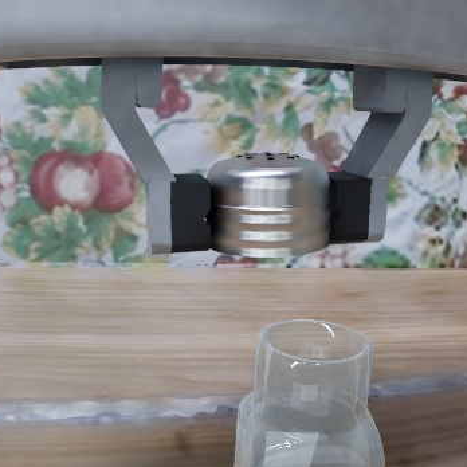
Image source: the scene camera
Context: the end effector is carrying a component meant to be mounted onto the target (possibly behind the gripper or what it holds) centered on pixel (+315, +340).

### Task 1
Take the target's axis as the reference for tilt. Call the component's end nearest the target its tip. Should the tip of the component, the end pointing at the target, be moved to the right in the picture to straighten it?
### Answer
No
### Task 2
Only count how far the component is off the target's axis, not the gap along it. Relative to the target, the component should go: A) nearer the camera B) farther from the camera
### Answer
A
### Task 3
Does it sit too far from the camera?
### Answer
Yes.
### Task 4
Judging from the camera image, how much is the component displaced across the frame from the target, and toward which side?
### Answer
14.5 mm toward the left
